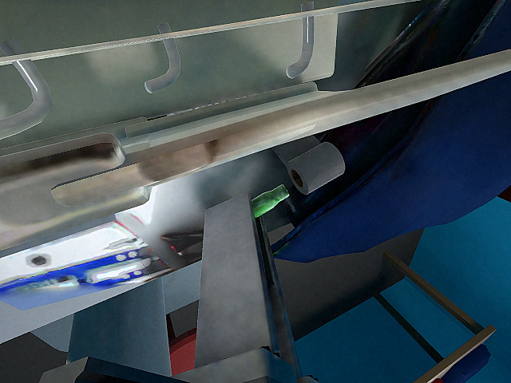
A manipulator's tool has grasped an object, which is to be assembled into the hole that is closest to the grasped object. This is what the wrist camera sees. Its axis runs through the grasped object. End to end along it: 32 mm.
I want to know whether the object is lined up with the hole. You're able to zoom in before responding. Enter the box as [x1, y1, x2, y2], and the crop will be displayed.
[230, 130, 330, 230]
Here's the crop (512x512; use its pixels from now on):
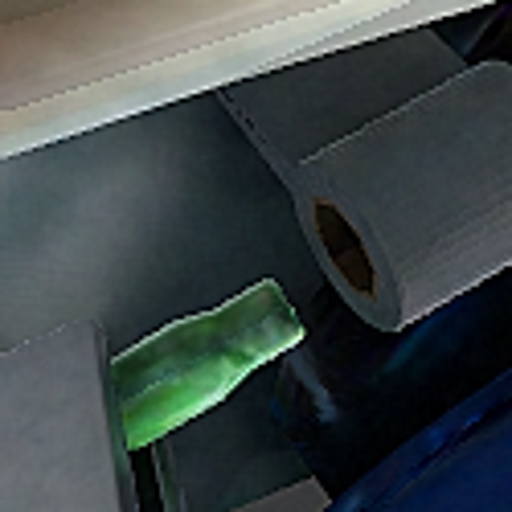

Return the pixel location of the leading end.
x=289, y=305

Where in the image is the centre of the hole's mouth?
x=344, y=248

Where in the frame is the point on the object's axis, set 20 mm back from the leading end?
x=146, y=391

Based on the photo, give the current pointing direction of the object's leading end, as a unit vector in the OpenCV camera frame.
[0.85, -0.52, -0.13]

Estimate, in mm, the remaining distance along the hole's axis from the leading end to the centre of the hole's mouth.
6.4 mm

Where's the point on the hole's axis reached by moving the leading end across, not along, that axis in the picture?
x=296, y=275

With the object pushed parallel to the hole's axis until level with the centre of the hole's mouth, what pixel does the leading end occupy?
x=334, y=280

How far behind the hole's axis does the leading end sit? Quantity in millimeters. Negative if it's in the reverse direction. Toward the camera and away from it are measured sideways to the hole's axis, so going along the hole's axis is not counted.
8.8

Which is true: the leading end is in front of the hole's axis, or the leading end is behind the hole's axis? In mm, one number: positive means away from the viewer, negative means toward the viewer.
8.8

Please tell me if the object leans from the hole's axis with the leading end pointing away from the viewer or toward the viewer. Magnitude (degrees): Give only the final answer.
Toward, 16°

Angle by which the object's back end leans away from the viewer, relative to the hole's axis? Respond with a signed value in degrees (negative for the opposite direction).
16

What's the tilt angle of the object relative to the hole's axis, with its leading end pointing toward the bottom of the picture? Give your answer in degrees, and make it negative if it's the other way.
-1

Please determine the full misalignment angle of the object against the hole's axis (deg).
16°
